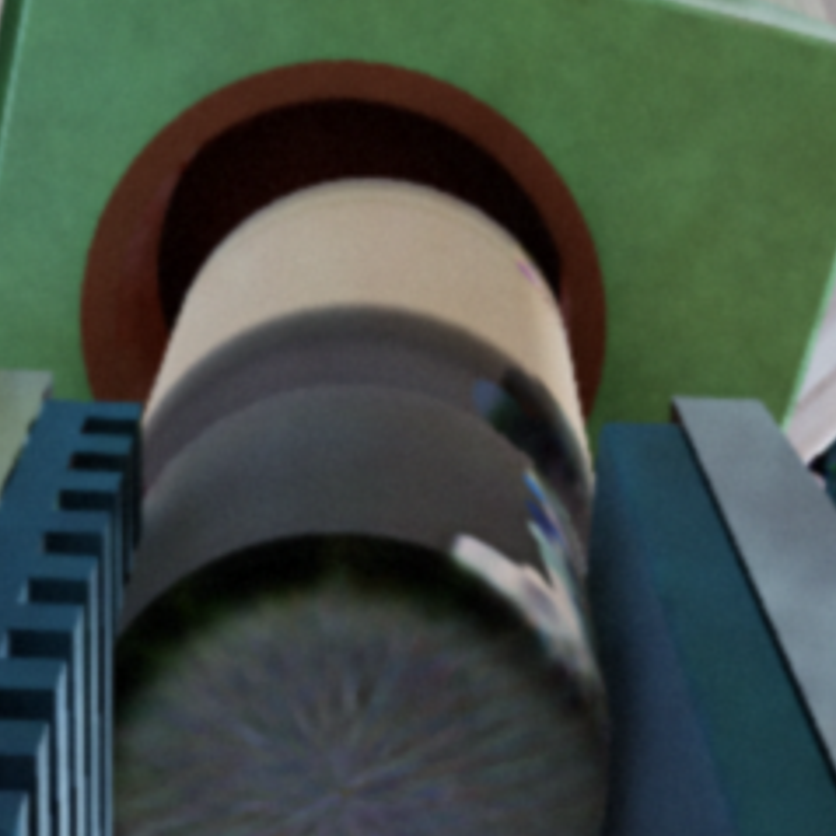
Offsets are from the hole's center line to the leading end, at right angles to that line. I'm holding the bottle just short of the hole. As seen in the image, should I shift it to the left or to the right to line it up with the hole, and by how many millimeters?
To the left, 1.9 mm

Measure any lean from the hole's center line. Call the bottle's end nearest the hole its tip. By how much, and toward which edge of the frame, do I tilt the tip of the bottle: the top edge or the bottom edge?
2° toward the bottom edge

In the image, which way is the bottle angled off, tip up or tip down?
Tip up

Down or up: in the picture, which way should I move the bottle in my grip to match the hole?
up

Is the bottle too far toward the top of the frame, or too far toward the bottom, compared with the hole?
Too far toward the bottom

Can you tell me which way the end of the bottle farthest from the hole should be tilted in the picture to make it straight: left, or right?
Left

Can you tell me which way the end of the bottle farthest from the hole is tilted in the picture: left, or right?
Right

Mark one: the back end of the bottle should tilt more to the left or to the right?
left
